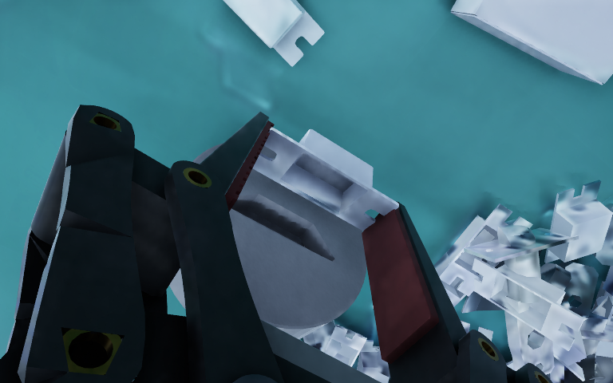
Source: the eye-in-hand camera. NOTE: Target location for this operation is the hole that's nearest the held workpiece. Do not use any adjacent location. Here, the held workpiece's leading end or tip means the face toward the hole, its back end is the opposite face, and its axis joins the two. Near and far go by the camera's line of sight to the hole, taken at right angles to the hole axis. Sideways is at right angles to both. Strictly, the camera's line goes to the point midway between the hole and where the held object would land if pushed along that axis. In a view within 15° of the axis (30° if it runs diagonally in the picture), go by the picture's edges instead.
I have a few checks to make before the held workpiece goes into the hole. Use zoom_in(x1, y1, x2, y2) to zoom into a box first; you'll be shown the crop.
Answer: zoom_in(190, 90, 410, 310)
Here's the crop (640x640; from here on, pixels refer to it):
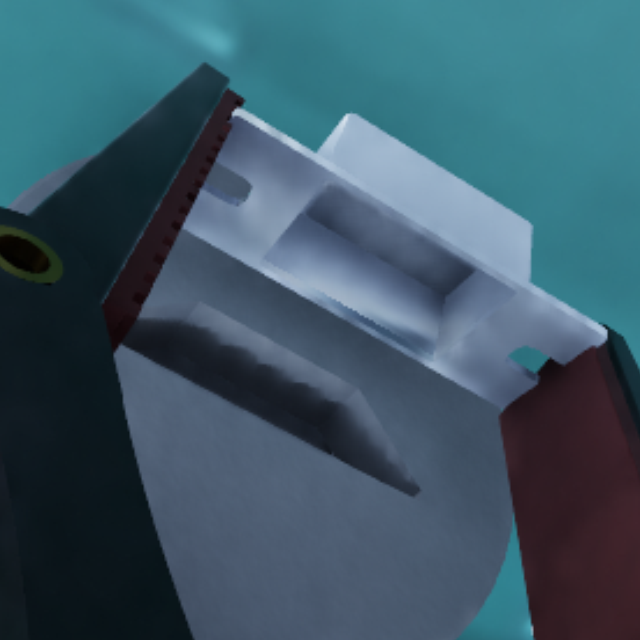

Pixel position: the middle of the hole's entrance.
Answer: [270, 380]

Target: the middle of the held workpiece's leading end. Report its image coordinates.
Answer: [351, 288]

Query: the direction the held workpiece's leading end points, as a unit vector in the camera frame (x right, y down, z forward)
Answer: [-0.49, 0.54, 0.68]

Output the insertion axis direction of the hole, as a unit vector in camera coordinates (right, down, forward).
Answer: [-0.50, 0.55, 0.67]

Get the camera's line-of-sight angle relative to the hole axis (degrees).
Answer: 42

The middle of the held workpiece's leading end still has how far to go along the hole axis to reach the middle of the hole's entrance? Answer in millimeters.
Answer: 21 mm

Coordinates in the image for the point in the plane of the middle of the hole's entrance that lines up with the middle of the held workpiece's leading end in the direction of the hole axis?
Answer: [289, 355]

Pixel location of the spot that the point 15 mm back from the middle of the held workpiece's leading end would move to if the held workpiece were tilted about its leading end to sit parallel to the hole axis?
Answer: [403, 231]

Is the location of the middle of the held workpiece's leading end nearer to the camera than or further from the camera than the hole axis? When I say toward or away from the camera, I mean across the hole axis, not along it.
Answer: Further

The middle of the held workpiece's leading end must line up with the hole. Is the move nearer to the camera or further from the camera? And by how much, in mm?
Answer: 7 mm nearer

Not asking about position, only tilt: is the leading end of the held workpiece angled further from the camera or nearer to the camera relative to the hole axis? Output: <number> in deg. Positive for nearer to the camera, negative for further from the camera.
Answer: -1
